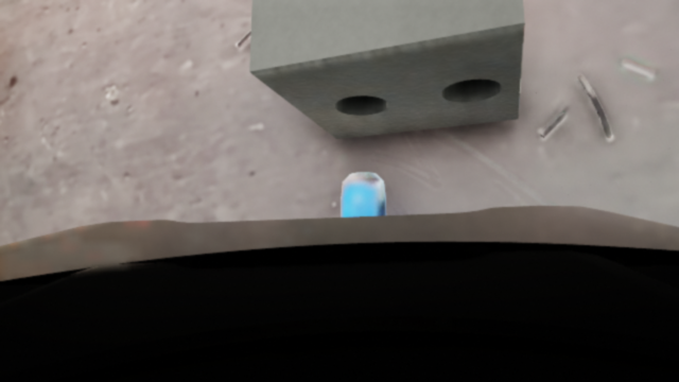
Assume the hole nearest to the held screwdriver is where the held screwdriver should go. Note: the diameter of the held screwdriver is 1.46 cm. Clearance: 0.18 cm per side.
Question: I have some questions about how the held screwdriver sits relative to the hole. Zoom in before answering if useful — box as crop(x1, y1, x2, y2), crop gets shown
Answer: crop(270, 40, 480, 250)
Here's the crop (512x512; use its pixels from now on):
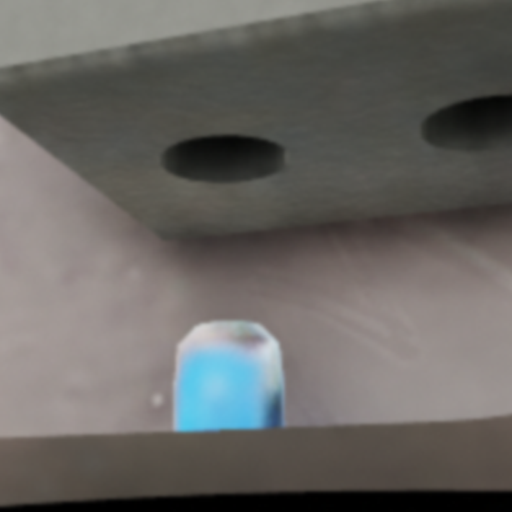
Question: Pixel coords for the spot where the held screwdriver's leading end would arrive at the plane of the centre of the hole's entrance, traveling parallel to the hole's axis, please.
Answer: [226, 154]
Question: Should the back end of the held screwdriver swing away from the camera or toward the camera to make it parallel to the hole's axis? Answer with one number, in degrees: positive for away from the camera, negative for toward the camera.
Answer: -1
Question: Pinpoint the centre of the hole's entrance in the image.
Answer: [224, 160]
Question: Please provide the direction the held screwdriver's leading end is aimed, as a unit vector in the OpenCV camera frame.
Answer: [0.00, -0.99, 0.16]
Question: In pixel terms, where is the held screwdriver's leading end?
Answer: [228, 323]
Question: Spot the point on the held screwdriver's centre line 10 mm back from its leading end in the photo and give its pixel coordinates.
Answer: [229, 397]
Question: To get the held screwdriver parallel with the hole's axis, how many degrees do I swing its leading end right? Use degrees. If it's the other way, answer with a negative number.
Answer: 0
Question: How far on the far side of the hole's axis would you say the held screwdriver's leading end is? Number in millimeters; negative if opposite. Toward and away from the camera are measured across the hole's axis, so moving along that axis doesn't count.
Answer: -2.1
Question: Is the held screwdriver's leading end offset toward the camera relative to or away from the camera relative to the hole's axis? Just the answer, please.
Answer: toward
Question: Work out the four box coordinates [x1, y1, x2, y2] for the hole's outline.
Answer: [158, 135, 290, 183]
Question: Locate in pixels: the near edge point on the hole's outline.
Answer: [224, 135]
